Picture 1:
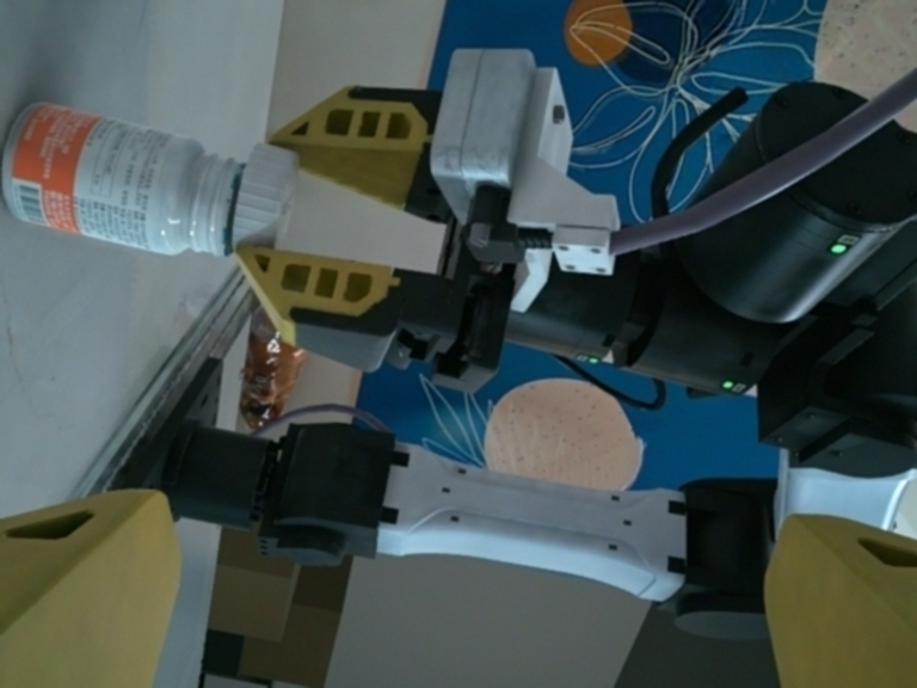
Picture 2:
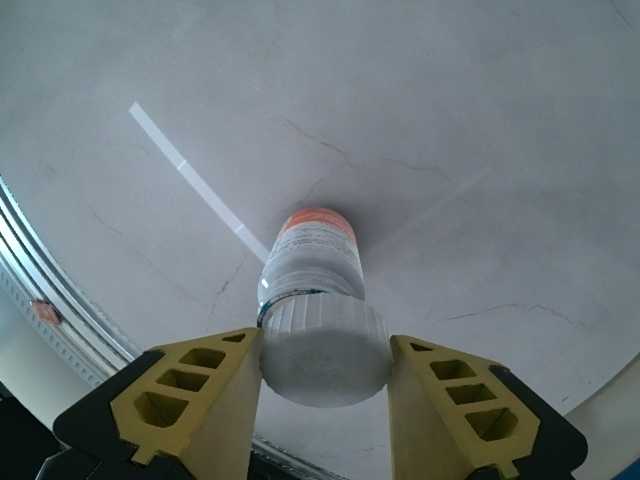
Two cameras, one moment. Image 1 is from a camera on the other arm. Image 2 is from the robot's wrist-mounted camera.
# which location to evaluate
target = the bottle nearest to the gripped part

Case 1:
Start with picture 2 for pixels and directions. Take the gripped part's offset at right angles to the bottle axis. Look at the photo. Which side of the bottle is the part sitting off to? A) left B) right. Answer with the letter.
B
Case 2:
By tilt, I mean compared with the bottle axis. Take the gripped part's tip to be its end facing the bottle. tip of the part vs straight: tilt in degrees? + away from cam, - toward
-2°
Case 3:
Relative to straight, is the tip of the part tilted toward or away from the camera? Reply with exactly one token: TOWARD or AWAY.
TOWARD
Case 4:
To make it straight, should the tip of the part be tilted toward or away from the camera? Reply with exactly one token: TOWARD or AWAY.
AWAY
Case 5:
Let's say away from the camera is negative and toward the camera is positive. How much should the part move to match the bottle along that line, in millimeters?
+2.2 mm
